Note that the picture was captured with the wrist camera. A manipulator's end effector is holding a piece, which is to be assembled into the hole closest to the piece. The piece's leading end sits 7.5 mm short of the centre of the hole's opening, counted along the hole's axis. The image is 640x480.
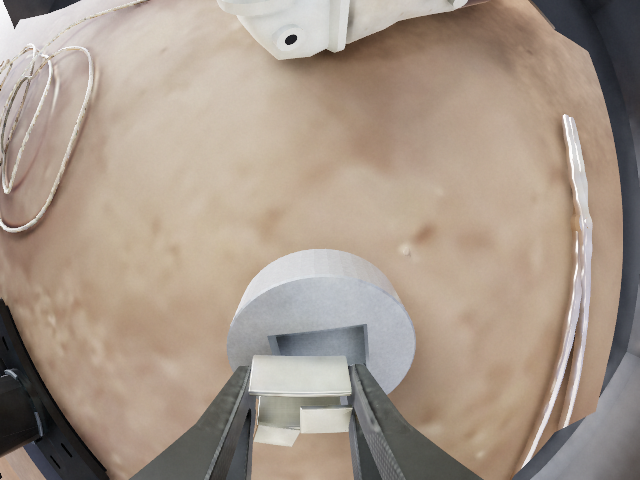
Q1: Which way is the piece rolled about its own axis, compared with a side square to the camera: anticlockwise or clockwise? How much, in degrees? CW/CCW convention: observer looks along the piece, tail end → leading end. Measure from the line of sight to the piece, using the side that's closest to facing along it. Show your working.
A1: Across its leading end, its midline runs from (257, 372) to (341, 372)
Square to the camera, that would run from (257, 372) to (341, 372)
So it's rolled about 0°
Answer: 0 degrees

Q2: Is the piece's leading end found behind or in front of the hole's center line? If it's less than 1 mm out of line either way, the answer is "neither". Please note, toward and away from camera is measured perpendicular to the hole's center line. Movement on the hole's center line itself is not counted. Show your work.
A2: Leading end at (299, 373), hole at (322, 361)
Gap along the axis ≈ 7.5 mm
Pushed straight in, it lands at (300, 360)
Its miss has a component of 0.8 px toward the viewer
Scale that way ≈ 1.82 px/mm
Offset = 0.8 / 1.82 = 0.4 mm
Answer: neither

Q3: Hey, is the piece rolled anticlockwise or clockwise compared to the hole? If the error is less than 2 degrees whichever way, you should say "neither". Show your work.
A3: Across its leading end, its midline runs from (257, 372) to (341, 372)
Matched to the hole, that would run from (258, 376) to (341, 368)
So it's rolled about 10° clockwise
Answer: clockwise

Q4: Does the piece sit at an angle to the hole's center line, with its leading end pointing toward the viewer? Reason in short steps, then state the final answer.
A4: Leading end at (299, 373)
20 mm back along its center line: (300, 419)
If it were straight, that would be at (297, 414)
The difference has a component of 5.1 px away from the viewer
At about 1.73 px/mm, that's 5.1 / 1.73 = 2.9 mm
Its tail end leans asin(2.9 / 20) = 8° that way, so its leading end points toward the viewer
Answer: yes

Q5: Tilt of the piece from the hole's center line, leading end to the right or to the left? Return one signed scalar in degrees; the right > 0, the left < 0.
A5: -2

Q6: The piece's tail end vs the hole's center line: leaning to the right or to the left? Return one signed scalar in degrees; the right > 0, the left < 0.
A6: 2

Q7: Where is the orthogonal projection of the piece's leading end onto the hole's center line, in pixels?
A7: (322, 374)
